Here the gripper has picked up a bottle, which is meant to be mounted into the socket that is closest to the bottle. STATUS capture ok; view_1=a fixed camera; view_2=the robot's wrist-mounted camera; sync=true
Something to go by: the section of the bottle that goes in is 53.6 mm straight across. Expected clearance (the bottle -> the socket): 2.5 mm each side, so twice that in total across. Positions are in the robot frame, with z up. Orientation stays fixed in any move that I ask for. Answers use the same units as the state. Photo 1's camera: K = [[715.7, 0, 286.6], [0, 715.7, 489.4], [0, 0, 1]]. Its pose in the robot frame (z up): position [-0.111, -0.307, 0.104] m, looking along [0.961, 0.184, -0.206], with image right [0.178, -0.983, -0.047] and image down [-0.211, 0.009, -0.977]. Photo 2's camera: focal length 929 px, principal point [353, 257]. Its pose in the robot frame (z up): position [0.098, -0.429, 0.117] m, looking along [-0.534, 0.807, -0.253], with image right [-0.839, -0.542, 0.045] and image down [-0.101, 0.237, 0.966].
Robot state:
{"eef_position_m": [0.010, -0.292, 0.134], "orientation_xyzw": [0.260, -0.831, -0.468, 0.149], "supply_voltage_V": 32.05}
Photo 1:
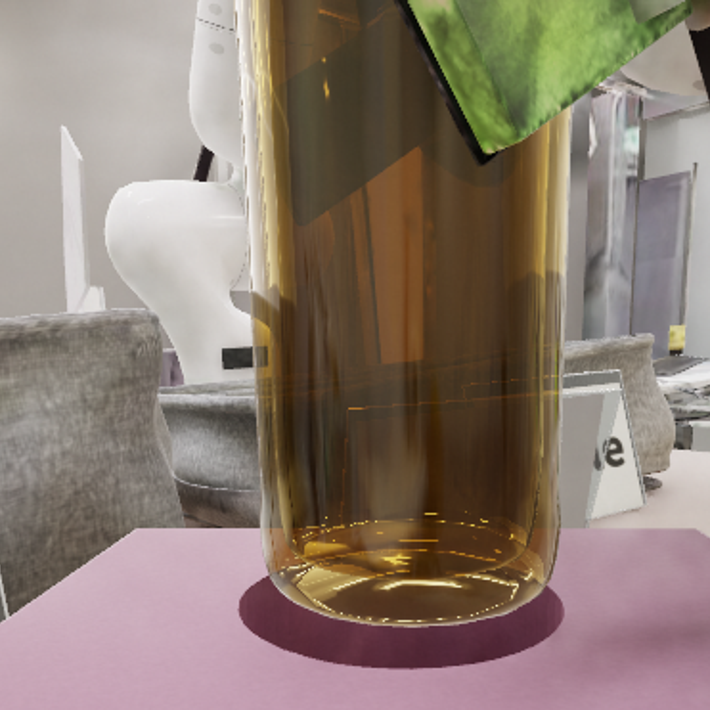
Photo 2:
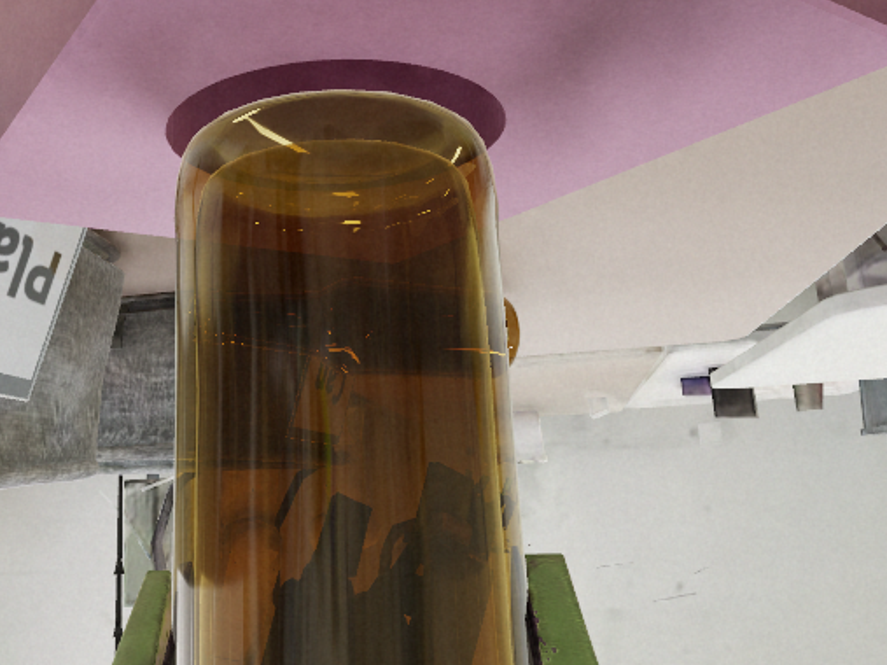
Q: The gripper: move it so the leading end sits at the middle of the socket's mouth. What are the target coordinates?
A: [0.008, -0.290, 0.132]
